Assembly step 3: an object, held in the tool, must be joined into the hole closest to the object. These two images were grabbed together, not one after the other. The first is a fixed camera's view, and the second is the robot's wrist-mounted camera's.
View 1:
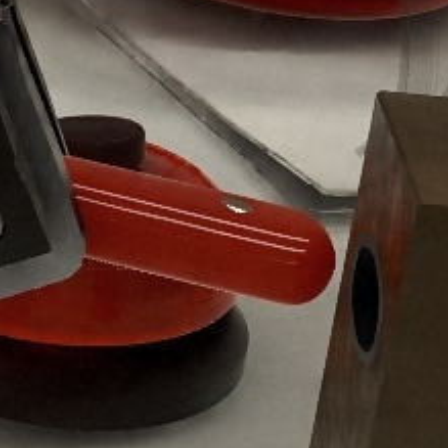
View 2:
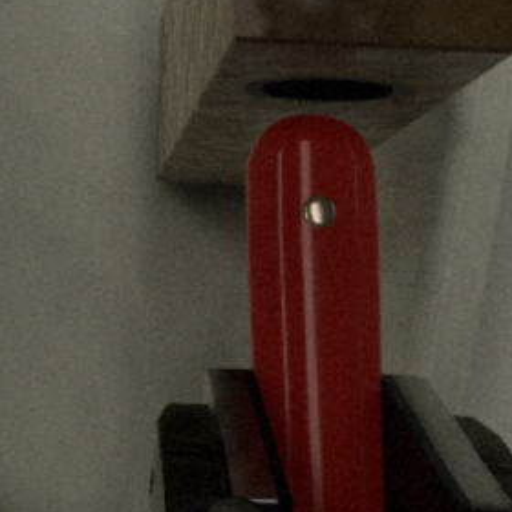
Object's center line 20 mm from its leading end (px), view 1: (193, 233)
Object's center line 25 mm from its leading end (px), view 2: (314, 290)
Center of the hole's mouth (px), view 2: (326, 90)
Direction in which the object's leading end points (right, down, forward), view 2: [0.04, -0.95, 0.31]
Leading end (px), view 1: (332, 266)
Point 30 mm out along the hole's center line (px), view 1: (147, 281)
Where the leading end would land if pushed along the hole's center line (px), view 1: (365, 269)
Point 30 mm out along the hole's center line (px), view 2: (324, 299)
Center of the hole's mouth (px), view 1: (365, 298)

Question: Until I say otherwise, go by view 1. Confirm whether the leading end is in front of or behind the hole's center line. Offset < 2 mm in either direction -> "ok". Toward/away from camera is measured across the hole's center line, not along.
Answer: ok

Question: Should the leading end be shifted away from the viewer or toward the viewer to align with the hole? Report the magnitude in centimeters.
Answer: 0.14 cm toward

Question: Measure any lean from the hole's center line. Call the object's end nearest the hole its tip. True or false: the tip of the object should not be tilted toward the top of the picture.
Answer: False

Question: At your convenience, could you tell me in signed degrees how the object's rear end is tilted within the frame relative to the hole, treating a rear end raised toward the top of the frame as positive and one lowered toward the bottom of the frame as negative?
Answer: +8°
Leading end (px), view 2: (308, 116)
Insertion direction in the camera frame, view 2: [0.05, -0.99, 0.15]

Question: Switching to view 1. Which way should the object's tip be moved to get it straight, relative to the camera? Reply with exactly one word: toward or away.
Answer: toward

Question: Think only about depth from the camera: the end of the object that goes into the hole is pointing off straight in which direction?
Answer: Away from the camera
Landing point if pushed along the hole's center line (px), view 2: (309, 84)
